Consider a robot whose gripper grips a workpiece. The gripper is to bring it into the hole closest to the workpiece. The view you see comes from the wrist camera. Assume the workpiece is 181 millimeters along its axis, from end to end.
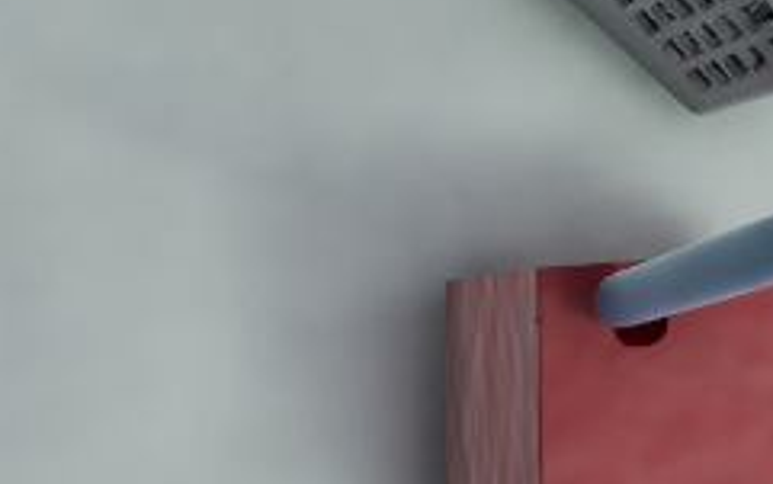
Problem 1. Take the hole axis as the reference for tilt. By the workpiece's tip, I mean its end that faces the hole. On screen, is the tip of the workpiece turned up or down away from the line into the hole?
down
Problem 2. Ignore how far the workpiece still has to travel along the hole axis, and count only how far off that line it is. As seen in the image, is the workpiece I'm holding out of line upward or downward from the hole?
upward
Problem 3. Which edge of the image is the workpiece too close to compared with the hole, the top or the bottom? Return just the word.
top
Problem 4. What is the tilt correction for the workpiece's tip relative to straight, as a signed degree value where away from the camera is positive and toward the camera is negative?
-4°
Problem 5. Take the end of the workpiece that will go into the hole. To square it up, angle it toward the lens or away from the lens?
Toward the lens
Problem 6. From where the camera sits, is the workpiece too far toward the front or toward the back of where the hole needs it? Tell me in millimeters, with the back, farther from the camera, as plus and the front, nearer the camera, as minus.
-4.3 mm
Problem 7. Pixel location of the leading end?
(620, 301)
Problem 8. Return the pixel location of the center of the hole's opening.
(640, 317)
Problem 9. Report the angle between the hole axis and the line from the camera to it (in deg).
19
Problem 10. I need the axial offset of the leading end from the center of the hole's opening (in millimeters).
4.1
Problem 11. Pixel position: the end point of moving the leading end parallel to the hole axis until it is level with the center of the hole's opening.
(611, 301)
